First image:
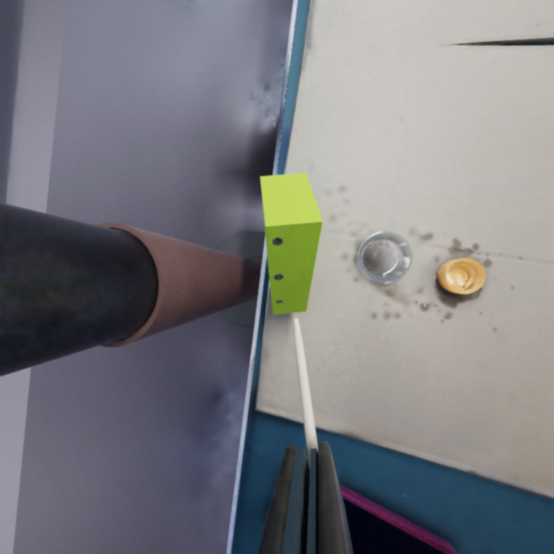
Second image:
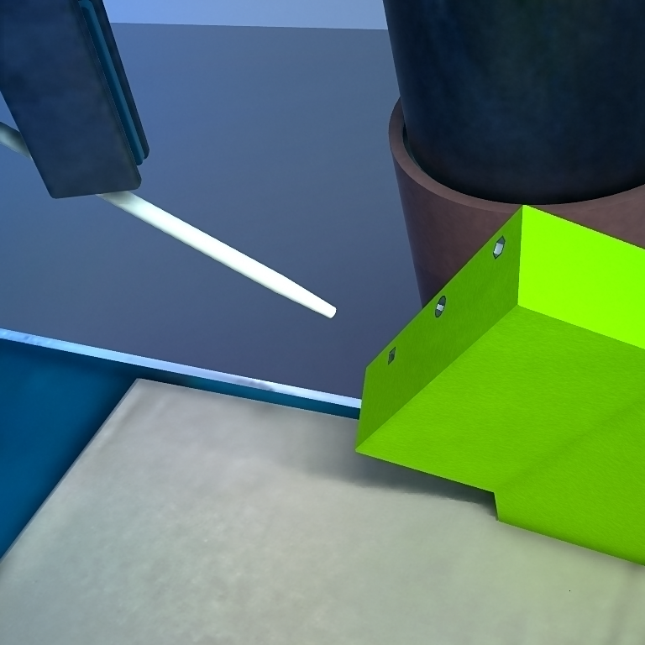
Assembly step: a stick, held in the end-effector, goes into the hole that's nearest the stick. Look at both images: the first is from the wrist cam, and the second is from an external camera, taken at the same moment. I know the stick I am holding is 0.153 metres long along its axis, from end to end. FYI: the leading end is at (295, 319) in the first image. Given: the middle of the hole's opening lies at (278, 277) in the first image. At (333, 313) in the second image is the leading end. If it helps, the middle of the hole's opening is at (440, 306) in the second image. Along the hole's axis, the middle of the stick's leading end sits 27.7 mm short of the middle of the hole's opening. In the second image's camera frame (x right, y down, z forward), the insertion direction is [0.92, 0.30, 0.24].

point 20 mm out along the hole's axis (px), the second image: (375, 284)
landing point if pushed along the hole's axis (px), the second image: (424, 343)
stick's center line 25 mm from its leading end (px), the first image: (300, 355)
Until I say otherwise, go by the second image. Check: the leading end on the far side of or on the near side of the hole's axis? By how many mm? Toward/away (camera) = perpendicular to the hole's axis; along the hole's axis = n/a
2.9 mm to the far side
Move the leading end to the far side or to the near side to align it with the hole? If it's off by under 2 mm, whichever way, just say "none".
near side
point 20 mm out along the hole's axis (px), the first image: (282, 302)
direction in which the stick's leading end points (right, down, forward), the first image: [-0.04, -0.65, 0.76]
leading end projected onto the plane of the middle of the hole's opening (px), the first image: (289, 283)
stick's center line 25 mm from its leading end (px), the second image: (257, 272)
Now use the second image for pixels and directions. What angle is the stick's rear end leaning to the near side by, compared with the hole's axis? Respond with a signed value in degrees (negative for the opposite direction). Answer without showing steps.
9
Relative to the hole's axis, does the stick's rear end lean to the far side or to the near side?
near side
